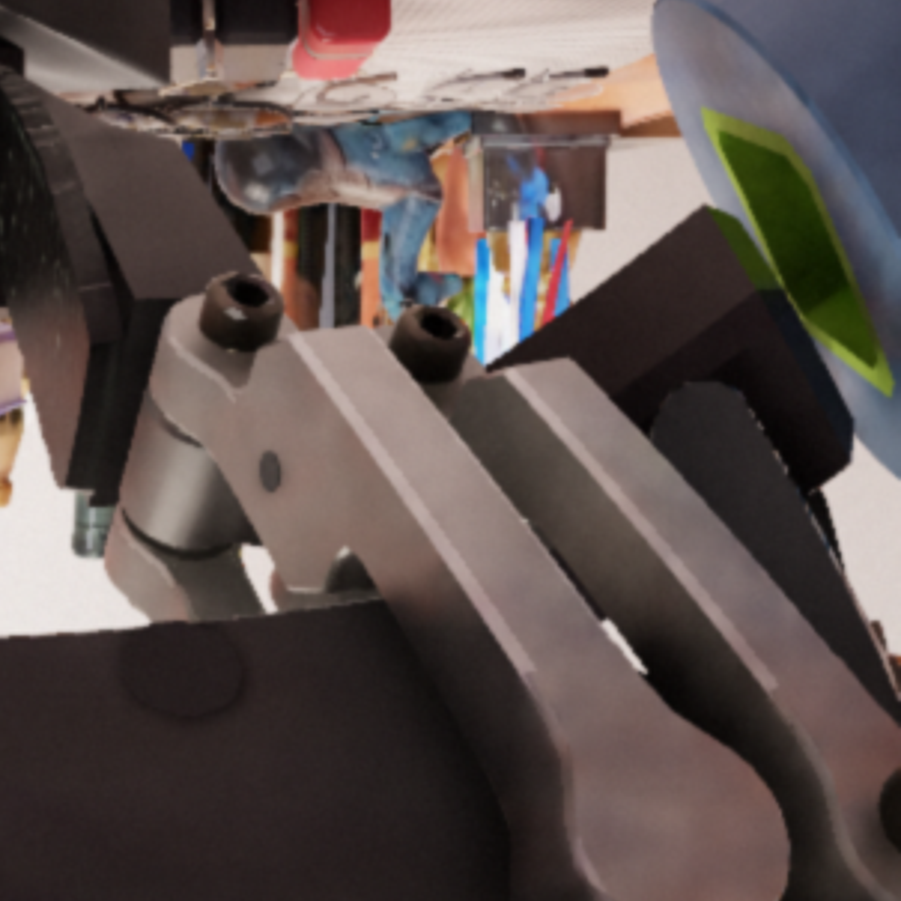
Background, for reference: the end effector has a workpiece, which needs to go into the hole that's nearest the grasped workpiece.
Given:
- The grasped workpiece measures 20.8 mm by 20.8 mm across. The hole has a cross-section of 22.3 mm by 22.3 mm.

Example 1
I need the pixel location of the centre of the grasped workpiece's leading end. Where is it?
(798, 317)
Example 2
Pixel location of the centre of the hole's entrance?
(796, 244)
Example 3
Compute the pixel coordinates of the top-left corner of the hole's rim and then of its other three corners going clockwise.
(709, 125), (796, 160), (885, 379), (794, 310)
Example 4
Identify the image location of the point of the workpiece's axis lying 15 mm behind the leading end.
(659, 418)
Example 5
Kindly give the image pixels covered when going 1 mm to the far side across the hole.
2.6
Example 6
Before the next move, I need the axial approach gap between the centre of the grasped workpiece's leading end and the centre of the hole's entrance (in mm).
5 mm
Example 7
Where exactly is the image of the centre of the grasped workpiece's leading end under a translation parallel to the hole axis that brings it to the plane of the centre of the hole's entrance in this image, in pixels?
(845, 281)
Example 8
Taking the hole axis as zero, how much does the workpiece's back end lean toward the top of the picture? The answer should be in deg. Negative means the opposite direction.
-1
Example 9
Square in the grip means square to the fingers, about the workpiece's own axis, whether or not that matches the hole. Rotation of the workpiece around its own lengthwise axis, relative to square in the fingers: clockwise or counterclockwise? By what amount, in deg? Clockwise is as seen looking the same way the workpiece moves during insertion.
clockwise, 8 deg
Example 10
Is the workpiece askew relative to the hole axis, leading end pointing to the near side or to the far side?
near side
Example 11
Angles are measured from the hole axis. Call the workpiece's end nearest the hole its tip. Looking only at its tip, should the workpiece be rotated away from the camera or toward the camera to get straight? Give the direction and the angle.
Away from the camera, 12°
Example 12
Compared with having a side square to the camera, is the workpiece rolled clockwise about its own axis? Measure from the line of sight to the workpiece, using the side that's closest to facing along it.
yes
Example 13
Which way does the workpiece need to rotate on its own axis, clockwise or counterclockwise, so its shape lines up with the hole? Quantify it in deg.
counterclockwise, 8 deg
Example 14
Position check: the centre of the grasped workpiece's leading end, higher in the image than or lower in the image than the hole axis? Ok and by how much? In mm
lower, 5 mm
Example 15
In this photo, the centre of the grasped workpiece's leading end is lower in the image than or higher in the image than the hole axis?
lower
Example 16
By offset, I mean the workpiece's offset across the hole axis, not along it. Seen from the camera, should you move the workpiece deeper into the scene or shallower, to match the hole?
Deeper
